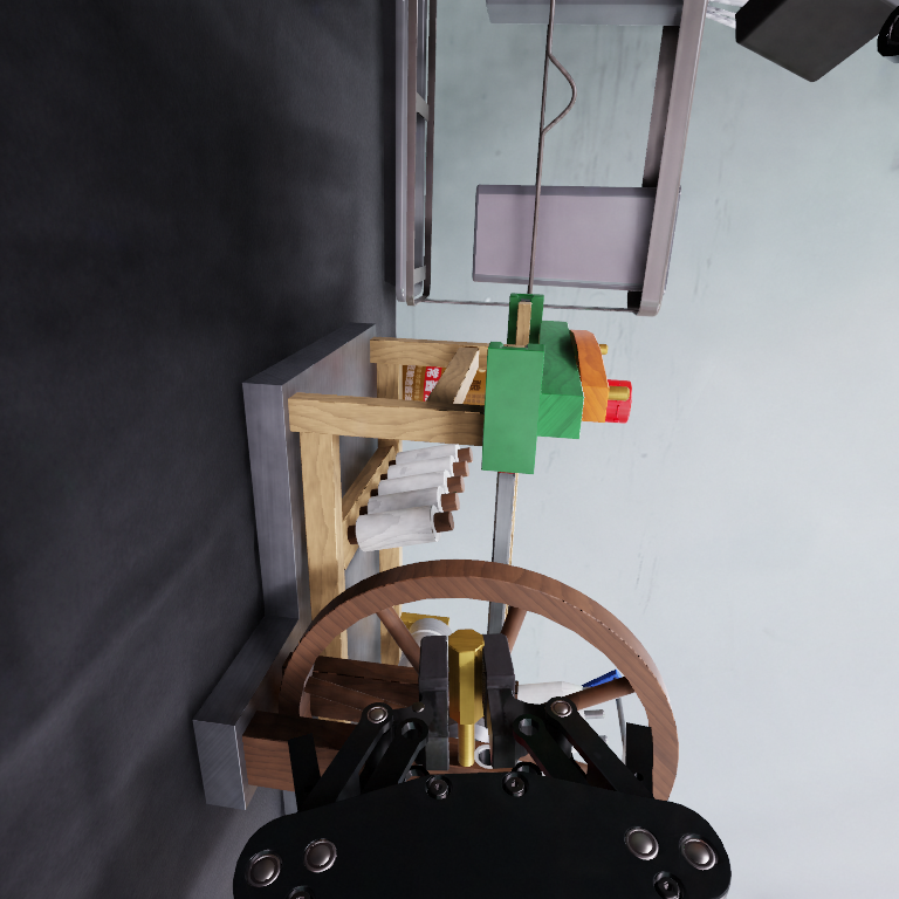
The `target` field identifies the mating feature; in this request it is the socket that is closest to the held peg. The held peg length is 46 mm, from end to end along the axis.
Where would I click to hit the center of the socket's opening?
(488, 756)
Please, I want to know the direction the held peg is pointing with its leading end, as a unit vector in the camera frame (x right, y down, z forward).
[0.01, 0.93, 0.36]
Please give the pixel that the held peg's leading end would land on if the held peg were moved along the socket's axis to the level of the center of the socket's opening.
(466, 765)
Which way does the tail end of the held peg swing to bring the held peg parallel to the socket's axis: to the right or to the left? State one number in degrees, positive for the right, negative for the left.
+1
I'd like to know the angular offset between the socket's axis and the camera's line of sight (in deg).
42
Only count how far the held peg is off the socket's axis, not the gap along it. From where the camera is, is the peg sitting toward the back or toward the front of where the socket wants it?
front
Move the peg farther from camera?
Yes
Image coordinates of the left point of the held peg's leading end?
(458, 761)
